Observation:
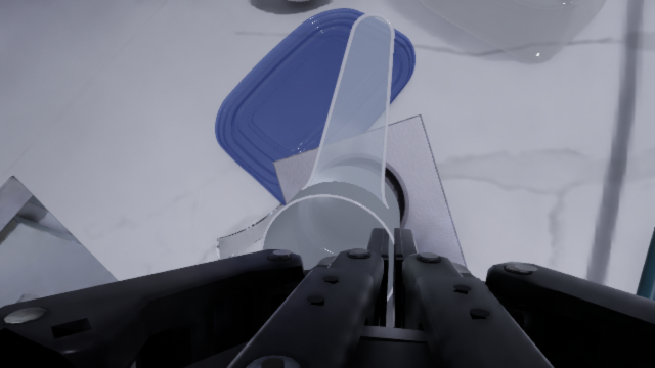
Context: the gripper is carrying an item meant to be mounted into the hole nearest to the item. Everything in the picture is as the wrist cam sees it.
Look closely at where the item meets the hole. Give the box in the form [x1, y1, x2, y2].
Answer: [260, 130, 420, 290]
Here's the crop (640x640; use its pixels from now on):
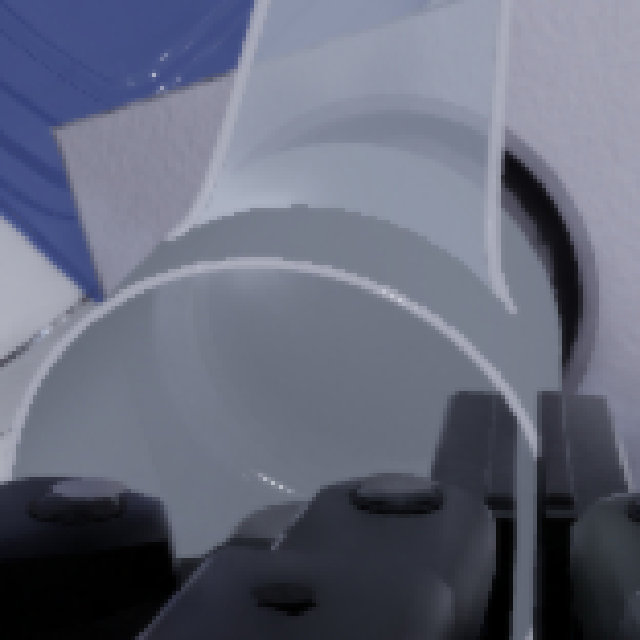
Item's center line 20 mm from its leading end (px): [325, 402]
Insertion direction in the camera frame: [0.20, -0.06, 0.98]
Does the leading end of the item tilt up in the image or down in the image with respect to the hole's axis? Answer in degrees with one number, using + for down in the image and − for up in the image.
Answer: -12
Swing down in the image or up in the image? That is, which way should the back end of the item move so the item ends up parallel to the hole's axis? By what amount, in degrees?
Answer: 12° up
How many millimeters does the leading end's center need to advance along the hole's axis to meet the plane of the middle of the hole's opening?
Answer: Can't tell exactly from nearly end-on: roughly 5 to 26 mm. A look from the side would settle it.
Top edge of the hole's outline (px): [391, 110]
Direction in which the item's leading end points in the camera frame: [0.19, -0.27, 0.94]
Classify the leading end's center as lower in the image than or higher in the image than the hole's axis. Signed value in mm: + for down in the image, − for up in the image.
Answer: 1.6
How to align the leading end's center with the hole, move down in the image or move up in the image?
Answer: Up
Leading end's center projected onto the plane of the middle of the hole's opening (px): [381, 310]
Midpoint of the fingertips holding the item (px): [526, 511]
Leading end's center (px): [354, 334]
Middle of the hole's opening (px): [390, 297]
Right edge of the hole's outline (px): [581, 302]
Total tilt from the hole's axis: 12°
